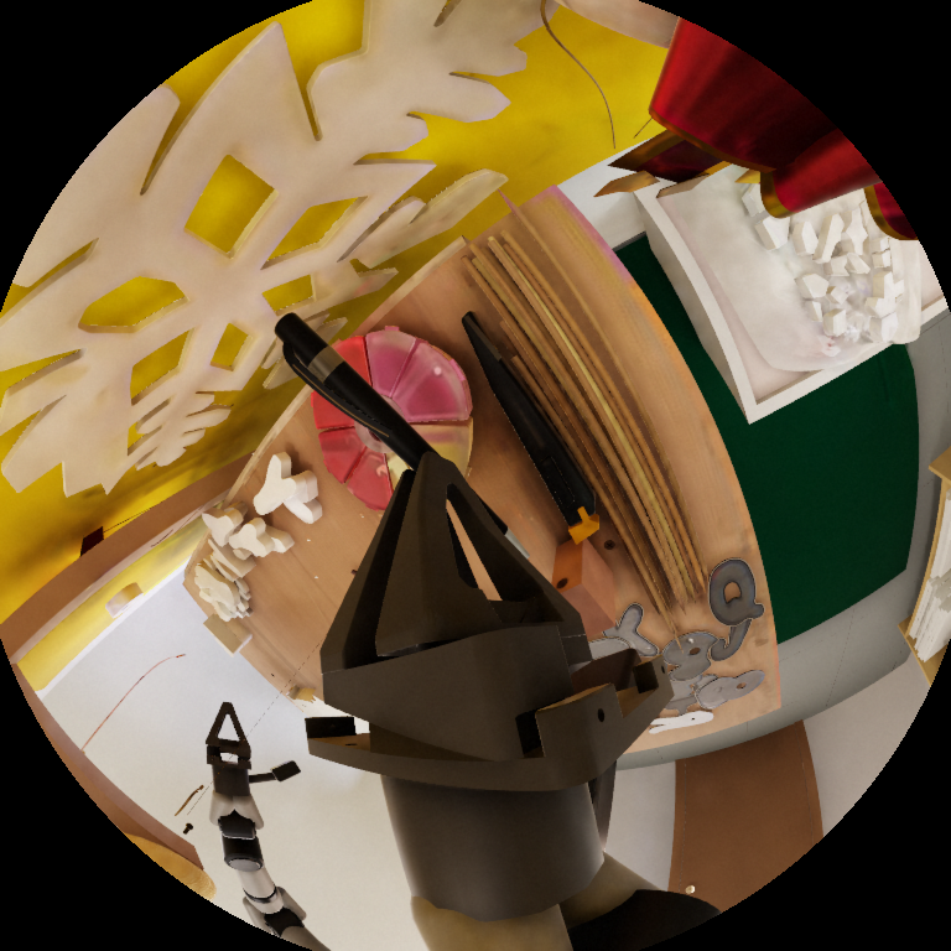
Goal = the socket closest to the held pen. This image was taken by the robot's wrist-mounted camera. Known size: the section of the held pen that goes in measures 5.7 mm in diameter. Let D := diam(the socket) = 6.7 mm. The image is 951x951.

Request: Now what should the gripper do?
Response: Swing the held pen's rear end 5° to the right and 11° away from the viewer, pivoting on its leading end. Move the held pen 4 mm to the right and 3 mm away from the viewer. Then push it straight in.
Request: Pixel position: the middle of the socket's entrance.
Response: (562, 583)
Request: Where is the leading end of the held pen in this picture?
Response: (528, 557)
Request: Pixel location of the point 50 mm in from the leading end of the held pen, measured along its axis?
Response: (454, 488)
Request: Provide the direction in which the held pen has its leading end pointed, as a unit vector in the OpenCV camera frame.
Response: [0.67, 0.66, 0.33]
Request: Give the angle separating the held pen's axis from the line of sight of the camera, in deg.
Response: 55°
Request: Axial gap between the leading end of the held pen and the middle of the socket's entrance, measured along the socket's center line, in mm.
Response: 25 mm
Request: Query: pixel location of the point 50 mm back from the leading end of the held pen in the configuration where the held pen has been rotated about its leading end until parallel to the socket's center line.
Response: (459, 477)
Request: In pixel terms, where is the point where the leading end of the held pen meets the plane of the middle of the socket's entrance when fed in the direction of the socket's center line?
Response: (557, 590)
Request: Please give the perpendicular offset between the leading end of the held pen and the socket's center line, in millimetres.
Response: 5 mm
